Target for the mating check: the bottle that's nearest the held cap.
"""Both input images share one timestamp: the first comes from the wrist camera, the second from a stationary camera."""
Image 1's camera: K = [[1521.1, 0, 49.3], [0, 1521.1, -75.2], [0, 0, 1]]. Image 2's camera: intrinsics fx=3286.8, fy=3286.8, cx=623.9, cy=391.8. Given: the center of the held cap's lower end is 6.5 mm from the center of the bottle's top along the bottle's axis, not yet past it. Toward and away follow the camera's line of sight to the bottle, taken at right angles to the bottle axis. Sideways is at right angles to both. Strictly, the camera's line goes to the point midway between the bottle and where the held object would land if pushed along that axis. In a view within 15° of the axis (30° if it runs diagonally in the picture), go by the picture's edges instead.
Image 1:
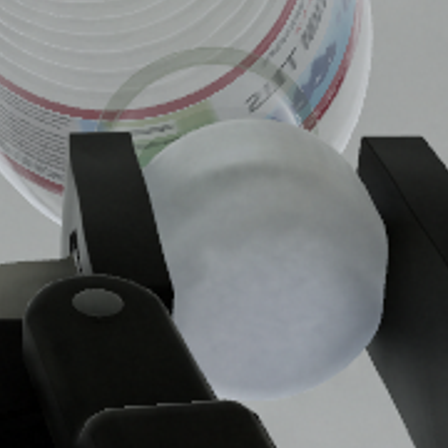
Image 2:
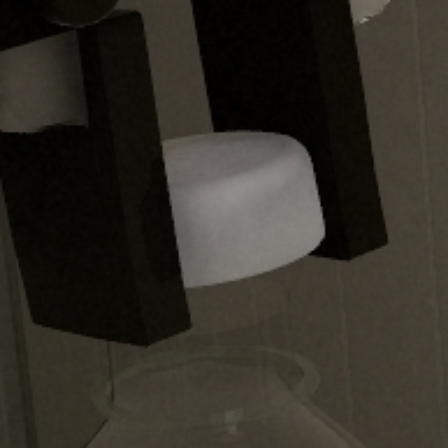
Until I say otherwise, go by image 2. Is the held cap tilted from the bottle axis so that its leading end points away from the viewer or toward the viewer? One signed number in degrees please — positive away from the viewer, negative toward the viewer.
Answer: -2

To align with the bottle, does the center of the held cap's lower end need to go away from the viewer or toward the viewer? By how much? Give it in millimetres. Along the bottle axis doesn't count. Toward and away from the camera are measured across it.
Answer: 0.4 mm away

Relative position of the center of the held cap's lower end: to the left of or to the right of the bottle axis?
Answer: right

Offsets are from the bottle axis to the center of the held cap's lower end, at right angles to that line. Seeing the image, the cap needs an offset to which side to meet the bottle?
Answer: The left

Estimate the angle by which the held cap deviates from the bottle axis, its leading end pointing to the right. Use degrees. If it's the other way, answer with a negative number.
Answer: 4
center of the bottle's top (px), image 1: (222, 197)
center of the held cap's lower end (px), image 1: (243, 238)
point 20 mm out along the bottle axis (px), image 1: (261, 292)
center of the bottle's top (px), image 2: (197, 304)
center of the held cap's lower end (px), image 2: (208, 253)
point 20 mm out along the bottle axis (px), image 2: (181, 145)
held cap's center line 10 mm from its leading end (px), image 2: (194, 173)
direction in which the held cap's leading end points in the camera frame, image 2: [0.13, 0.94, 0.32]
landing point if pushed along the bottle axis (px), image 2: (213, 304)
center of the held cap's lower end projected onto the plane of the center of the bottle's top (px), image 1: (232, 209)

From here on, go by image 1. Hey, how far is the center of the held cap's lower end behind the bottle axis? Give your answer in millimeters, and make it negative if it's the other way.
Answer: 1.9
